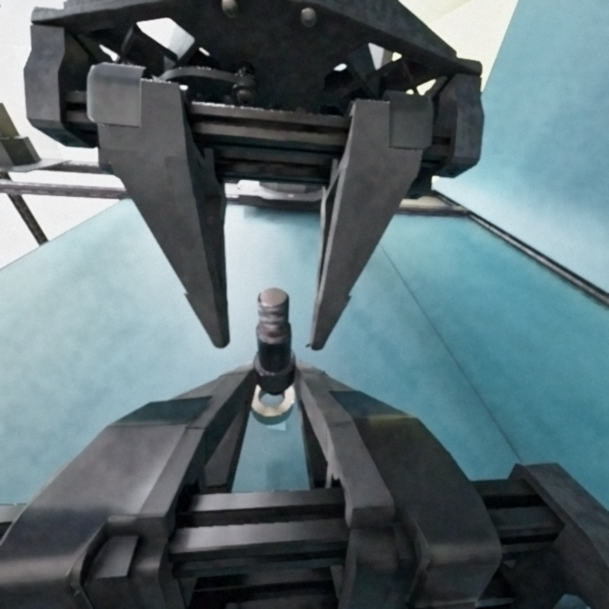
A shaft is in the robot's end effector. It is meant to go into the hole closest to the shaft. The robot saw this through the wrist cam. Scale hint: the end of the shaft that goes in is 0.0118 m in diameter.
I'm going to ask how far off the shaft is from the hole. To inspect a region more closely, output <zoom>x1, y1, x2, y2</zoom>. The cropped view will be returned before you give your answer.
<zoom>210, 330, 330, 450</zoom>
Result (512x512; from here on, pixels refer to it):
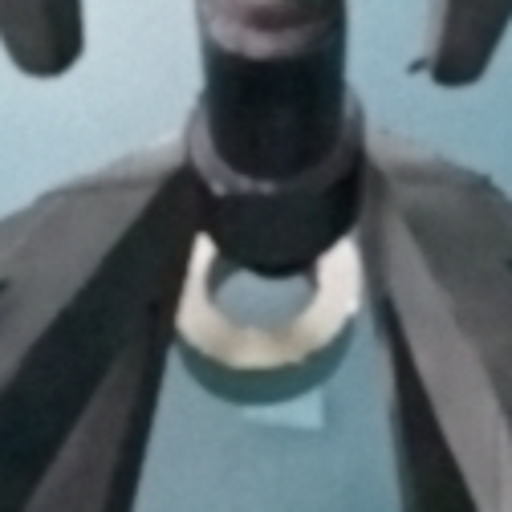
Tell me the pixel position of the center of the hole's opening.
(263, 275)
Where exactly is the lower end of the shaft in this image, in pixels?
(277, 241)
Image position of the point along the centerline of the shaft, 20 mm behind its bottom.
(275, 155)
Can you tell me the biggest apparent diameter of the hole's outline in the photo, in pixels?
119
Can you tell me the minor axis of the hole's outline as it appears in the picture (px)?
105
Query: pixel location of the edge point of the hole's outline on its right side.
(322, 272)
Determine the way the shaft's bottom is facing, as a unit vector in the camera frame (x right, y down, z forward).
[-0.07, 0.72, 0.69]
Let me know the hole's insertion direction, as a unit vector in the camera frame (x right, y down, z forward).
[-0.07, 0.78, 0.62]
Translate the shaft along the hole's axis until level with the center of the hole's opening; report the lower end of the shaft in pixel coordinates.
(277, 274)
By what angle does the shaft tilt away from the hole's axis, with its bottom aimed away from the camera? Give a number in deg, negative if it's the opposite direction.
5
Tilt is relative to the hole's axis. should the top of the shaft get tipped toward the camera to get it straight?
no
